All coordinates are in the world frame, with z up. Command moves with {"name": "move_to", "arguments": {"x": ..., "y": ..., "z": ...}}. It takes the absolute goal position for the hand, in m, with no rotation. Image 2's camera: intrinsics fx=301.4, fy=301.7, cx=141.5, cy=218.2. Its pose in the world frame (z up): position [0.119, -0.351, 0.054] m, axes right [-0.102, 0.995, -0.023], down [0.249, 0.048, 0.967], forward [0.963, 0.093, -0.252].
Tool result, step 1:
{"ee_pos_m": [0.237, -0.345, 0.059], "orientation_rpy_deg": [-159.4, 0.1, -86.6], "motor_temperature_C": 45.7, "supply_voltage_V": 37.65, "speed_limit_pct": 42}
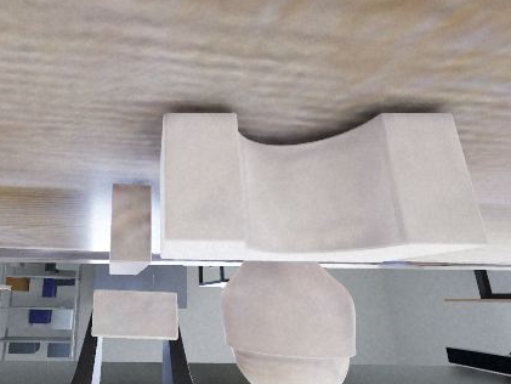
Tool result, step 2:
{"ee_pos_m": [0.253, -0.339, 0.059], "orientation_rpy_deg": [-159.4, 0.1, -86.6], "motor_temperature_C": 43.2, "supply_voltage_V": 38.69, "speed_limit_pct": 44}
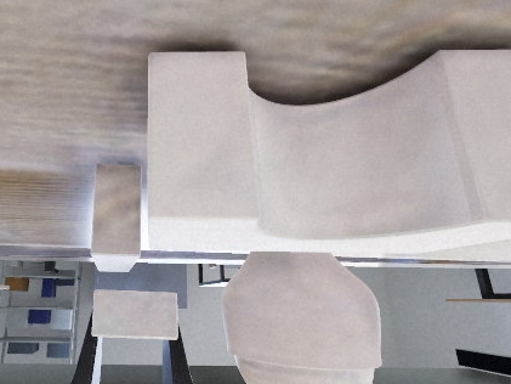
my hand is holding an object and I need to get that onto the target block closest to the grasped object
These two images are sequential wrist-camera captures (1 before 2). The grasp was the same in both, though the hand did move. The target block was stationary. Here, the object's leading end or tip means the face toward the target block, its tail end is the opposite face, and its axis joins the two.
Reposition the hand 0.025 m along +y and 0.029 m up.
{"name": "move_to", "arguments": {"x": 0.253, "y": -0.314, "z": 0.088}}
